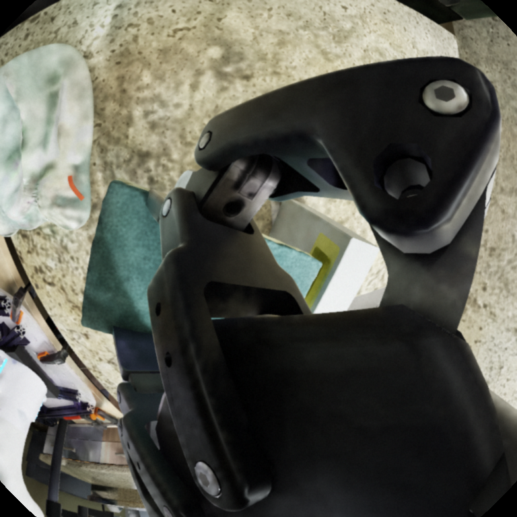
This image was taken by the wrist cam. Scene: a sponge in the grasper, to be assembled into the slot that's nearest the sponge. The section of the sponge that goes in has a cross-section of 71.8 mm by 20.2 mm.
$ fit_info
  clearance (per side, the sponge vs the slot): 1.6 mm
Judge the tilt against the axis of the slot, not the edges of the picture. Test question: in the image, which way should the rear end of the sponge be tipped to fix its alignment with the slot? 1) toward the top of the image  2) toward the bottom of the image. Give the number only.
2
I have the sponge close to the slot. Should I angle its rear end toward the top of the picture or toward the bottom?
Bottom
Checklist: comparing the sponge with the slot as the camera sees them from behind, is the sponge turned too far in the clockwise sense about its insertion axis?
No
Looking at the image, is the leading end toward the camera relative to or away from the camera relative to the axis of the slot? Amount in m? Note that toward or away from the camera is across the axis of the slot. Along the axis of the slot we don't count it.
Toward, 0.0056 m
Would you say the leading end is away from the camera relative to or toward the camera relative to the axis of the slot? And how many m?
Toward, 0.0056 m
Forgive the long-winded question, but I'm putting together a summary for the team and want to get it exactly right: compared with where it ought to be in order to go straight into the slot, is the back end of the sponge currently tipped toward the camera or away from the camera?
Toward
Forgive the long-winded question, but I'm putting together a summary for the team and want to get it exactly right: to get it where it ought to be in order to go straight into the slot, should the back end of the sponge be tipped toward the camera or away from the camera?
Away
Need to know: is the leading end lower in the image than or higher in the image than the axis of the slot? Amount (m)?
Lower, 0.0052 m
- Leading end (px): [290, 308]
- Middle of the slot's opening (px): [298, 301]
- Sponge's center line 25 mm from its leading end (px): [256, 300]
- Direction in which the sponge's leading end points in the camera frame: [0.84, 0.30, 0.46]
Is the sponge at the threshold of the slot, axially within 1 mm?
No
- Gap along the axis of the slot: 0.0085 m
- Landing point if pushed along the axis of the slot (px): [301, 310]
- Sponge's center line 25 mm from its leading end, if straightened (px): [253, 303]
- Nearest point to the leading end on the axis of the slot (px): [287, 299]
